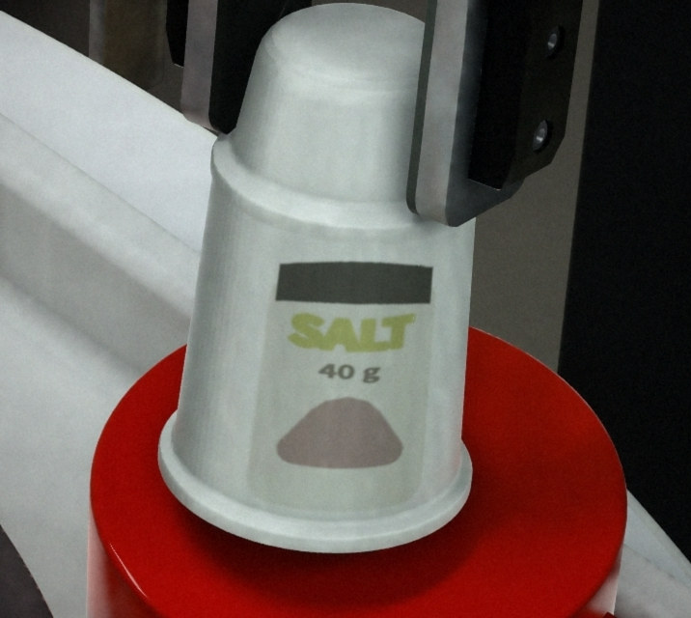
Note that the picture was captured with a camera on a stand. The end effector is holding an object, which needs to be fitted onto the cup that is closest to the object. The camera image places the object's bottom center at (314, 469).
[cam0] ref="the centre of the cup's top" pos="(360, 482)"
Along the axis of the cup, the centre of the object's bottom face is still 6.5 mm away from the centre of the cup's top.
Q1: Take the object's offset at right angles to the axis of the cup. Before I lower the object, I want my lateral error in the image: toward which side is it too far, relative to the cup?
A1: The left.
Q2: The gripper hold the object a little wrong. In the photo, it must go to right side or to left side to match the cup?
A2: Right side
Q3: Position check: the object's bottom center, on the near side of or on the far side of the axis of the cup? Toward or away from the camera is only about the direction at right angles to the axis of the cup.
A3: near side
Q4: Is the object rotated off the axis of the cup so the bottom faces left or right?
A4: left
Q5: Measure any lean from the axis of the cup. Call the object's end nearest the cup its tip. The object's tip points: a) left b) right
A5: a
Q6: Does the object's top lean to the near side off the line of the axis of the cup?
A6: no
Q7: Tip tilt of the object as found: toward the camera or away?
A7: As found, the tip is tilted 13° toward the camera.
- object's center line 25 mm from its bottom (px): (330, 322)
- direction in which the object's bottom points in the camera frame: [-0.11, 0.87, 0.48]
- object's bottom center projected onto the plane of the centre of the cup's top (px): (312, 500)
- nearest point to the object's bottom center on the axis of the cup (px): (362, 451)
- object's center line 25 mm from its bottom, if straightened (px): (322, 345)
